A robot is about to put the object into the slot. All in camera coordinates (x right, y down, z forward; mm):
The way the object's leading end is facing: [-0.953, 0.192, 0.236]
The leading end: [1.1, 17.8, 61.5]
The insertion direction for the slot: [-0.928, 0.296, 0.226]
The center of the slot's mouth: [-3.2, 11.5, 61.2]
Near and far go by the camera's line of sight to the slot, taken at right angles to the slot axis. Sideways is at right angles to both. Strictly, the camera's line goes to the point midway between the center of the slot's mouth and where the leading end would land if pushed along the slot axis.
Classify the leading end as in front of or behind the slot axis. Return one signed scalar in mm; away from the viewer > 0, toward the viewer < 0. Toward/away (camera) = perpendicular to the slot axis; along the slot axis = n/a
2.4
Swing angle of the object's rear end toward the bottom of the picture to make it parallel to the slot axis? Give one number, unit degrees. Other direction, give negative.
-6
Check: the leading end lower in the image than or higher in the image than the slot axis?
lower
